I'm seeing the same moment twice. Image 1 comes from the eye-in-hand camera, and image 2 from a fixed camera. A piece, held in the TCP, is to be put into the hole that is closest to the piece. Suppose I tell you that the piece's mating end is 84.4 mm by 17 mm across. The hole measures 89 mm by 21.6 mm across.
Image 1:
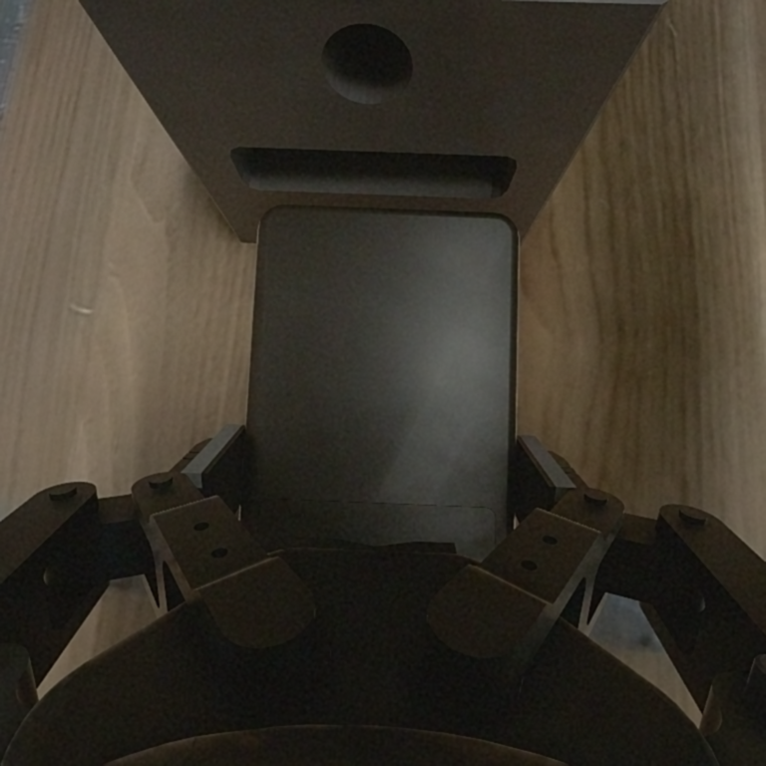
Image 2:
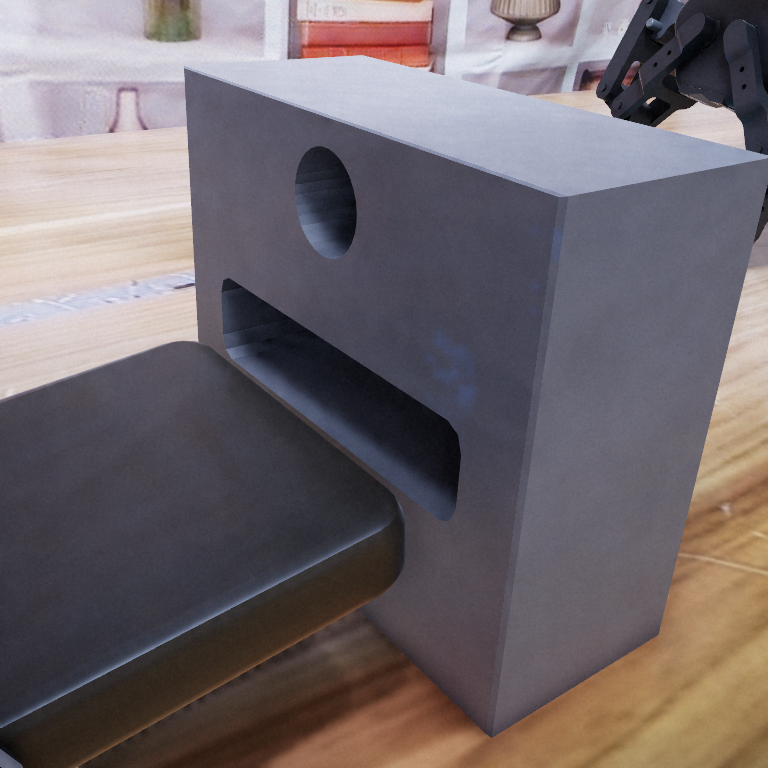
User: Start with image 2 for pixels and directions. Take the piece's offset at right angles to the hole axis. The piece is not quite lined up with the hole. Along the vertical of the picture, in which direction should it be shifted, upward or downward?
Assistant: Upward
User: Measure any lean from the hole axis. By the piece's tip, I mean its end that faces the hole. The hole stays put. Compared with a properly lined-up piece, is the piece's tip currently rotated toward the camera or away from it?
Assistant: The tip is rotated 3° toward the camera.
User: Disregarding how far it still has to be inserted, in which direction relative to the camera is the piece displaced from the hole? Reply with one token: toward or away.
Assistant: toward
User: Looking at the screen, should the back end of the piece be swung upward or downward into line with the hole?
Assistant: upward
